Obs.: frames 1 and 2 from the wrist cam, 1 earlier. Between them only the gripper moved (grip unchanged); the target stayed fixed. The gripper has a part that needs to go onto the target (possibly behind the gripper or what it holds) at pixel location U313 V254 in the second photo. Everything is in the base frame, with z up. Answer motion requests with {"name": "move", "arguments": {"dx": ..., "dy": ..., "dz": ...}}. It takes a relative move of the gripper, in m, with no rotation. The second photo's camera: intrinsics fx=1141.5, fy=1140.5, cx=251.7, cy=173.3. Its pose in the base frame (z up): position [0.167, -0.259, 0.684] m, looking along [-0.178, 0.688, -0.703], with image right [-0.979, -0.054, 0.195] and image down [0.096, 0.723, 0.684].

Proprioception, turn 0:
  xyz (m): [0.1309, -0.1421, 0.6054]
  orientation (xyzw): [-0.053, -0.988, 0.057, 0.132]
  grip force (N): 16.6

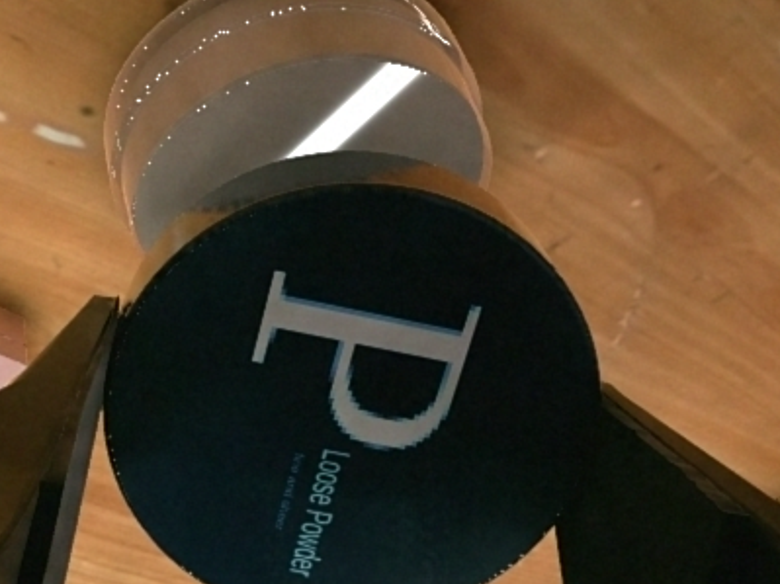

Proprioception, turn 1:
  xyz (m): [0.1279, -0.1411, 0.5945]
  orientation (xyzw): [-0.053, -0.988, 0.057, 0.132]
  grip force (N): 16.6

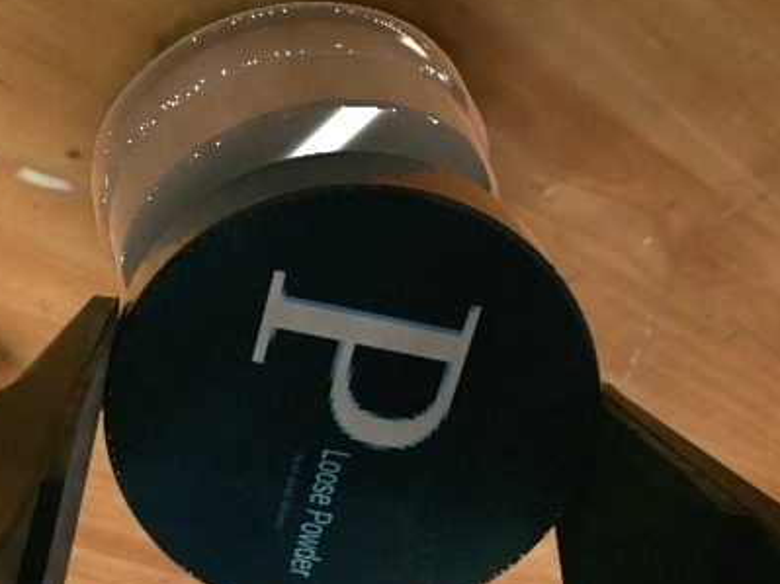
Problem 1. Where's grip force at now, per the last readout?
16.6 N

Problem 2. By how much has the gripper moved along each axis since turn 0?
[-0.0030, 0.0010, -0.0109]
